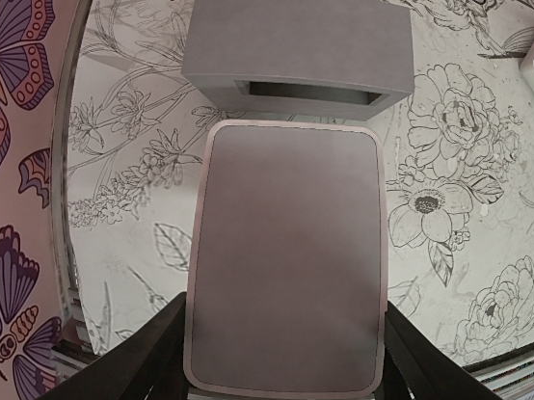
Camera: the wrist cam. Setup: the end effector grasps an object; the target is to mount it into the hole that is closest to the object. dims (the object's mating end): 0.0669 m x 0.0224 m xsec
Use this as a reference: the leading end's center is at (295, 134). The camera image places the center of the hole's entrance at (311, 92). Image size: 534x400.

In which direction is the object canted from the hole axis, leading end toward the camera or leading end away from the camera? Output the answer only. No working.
away

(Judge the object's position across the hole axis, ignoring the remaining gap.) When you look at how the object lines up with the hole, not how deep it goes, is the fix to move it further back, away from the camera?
Yes

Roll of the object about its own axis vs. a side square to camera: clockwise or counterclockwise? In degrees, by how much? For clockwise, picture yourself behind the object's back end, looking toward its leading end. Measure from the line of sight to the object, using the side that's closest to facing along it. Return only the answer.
clockwise, 1.0°

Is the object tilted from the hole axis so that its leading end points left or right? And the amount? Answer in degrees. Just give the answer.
left, 1.9°

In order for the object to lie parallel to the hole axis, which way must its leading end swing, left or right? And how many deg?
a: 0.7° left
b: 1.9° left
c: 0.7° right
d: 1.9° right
d

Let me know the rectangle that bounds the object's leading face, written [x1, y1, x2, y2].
[218, 118, 373, 150]

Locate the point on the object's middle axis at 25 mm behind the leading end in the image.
(292, 192)

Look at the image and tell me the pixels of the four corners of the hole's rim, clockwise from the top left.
(241, 80), (382, 94), (368, 105), (248, 94)

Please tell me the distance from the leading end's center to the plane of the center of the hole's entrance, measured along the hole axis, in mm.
27.6 mm

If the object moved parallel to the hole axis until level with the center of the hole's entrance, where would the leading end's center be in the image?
(299, 71)

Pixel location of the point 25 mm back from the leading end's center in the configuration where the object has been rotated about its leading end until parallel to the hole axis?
(291, 195)

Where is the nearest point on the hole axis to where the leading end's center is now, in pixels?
(308, 143)
